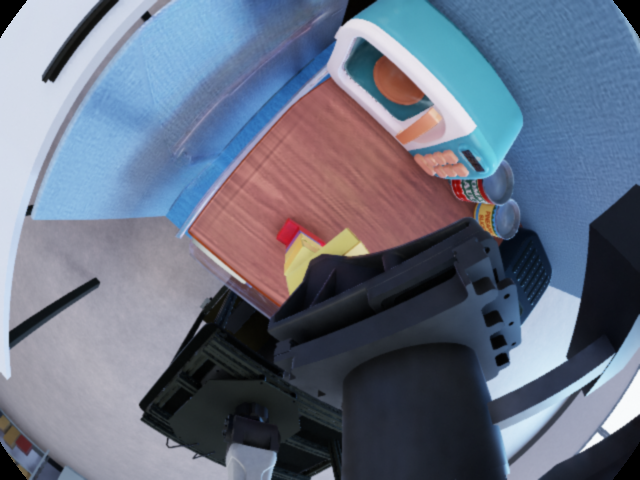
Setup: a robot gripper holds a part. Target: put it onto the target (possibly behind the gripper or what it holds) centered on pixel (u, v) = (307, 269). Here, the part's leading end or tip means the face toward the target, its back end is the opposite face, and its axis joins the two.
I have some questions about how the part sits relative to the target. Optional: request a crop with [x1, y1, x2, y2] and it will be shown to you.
[250, 190, 390, 330]
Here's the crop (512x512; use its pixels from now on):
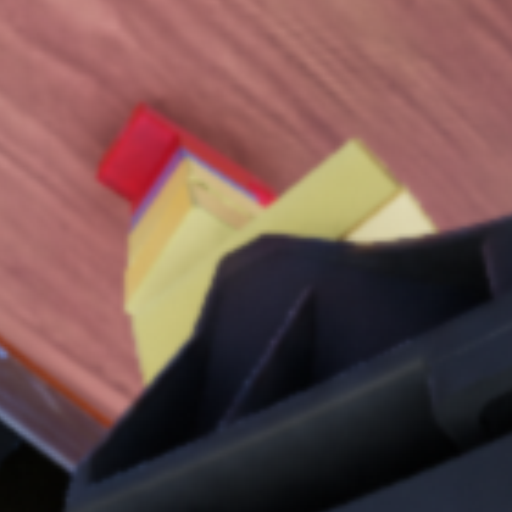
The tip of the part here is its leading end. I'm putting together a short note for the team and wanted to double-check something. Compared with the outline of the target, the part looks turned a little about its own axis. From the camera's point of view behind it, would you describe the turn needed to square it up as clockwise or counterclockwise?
Counterclockwise
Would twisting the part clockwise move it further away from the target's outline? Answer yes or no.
Yes
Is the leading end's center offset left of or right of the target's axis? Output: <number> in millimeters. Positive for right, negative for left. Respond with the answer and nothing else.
15.6
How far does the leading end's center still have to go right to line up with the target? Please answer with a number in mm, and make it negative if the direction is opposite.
-15.6
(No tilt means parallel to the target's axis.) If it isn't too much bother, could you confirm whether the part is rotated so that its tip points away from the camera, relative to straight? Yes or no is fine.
No
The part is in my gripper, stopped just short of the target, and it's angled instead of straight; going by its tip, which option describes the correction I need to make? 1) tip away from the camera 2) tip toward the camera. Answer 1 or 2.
1
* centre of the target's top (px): (211,291)
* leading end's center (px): (281,273)
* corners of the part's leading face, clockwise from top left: (127,317), (355,134), (428,229), (212,397)
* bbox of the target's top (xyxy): [121, 202, 302, 375]
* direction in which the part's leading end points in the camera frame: [-0.22, -0.37, 0.90]
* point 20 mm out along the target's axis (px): (219,322)
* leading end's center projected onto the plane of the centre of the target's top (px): (273,258)
